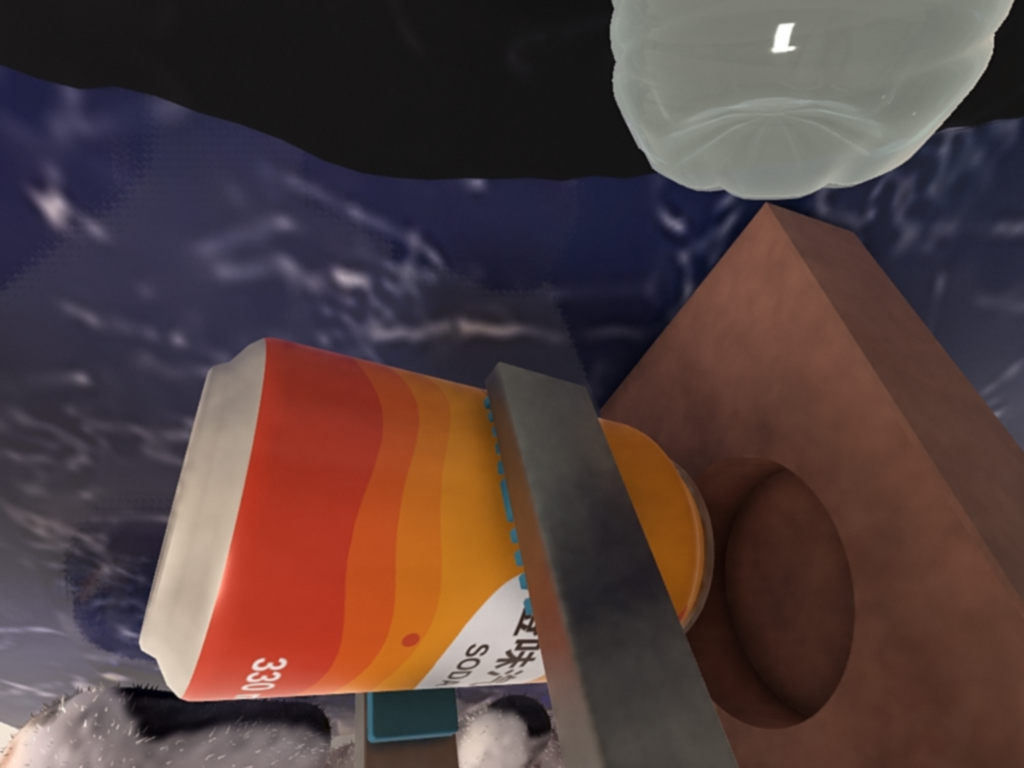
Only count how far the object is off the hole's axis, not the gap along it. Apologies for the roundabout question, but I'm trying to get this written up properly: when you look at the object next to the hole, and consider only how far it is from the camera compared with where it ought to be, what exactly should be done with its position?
Move it closer to the camera
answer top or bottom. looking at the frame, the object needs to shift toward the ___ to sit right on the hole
bottom
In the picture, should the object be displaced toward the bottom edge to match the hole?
Yes
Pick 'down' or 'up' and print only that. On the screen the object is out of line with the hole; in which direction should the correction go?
down
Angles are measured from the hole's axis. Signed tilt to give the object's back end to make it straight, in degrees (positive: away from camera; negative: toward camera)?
+11.8°
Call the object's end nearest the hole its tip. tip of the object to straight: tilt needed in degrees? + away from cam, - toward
-11.8°
